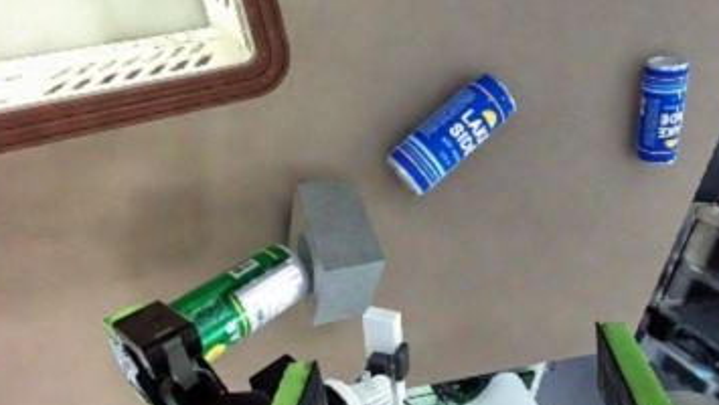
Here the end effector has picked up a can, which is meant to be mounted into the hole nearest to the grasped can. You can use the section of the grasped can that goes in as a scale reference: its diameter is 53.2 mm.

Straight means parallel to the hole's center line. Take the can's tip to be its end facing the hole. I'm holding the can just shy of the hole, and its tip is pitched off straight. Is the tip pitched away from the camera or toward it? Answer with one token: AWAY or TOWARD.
AWAY
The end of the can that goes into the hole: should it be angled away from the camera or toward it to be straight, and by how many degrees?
Toward the camera, 17.9°
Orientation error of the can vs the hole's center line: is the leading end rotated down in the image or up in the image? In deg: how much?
20.5 deg up
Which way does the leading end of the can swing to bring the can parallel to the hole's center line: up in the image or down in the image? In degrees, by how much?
20.5 deg down
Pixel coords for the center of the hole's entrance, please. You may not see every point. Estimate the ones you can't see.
[305, 263]
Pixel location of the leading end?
[290, 268]
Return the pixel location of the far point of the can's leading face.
[278, 273]
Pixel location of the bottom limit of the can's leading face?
[302, 292]
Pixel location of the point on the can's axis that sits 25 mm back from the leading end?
[265, 283]
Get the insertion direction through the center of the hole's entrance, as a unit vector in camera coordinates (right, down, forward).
[0.86, -0.12, 0.50]
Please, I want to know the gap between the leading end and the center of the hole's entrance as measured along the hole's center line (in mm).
12.9
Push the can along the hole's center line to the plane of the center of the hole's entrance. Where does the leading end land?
[305, 265]
